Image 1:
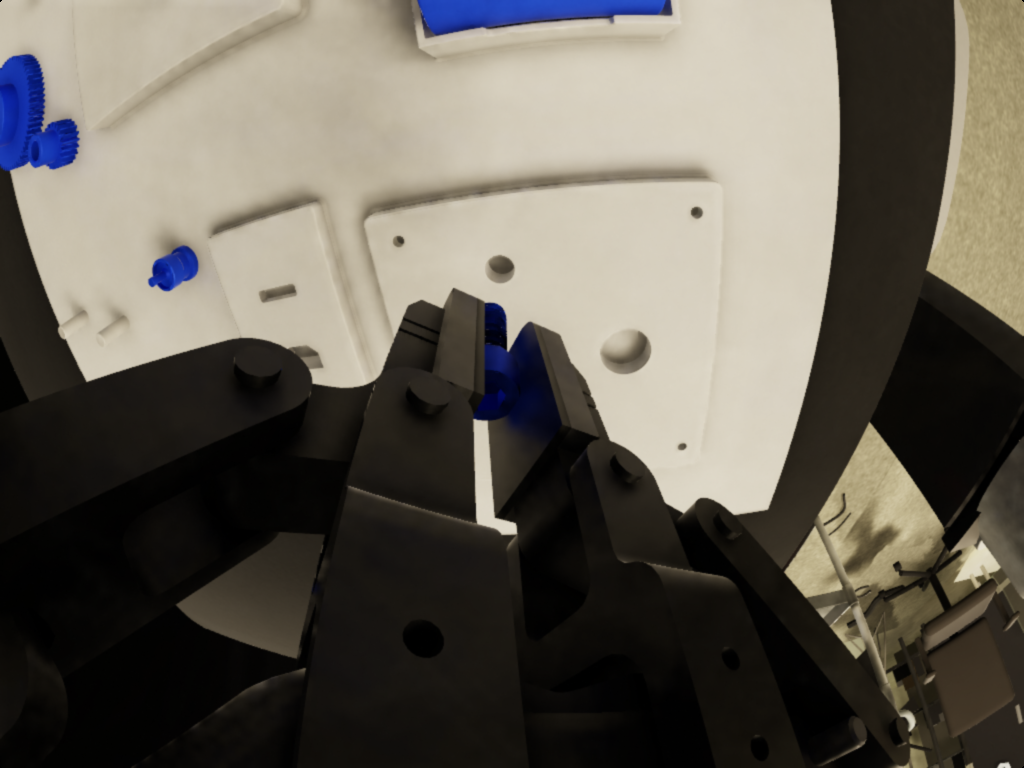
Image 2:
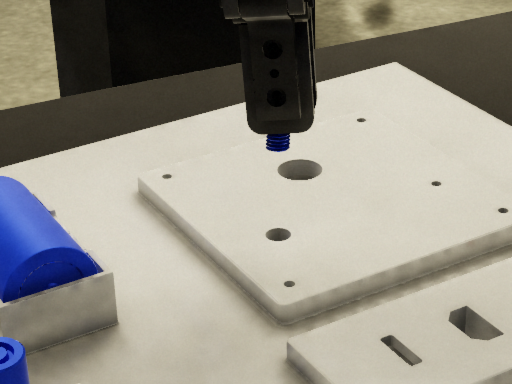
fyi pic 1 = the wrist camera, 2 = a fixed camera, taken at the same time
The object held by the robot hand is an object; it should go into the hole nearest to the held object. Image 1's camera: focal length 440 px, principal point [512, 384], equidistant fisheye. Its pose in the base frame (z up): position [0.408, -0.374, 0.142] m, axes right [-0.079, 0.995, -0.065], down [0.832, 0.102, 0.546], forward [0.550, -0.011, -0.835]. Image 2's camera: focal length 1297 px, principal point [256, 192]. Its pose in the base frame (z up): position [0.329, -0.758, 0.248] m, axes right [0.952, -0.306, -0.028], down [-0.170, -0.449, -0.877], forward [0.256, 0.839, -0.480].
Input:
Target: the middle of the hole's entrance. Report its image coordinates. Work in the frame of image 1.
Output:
[499, 269]
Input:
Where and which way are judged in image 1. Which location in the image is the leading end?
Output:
[489, 317]
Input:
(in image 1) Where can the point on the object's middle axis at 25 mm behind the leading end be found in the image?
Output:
[486, 385]
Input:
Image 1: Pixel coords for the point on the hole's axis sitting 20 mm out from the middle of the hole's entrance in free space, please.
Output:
[492, 293]
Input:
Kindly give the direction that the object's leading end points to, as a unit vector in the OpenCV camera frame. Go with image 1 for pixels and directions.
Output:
[-0.02, -0.63, 0.77]
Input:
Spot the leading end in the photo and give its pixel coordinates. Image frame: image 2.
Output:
[277, 148]
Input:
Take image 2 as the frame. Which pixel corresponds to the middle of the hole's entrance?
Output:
[278, 234]
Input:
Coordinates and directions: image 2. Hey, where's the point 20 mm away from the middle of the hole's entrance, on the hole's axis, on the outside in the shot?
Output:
[277, 184]
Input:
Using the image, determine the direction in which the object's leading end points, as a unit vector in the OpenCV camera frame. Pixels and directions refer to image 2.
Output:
[-0.04, 0.93, 0.37]
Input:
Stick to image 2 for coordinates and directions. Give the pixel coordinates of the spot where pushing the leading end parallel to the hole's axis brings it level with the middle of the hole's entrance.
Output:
[279, 233]
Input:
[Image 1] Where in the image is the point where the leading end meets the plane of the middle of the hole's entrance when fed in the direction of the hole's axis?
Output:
[501, 271]
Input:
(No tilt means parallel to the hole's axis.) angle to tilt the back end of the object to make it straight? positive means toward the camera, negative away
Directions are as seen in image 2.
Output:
+7°
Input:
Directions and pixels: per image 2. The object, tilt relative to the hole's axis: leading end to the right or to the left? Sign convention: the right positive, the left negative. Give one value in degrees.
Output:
-4
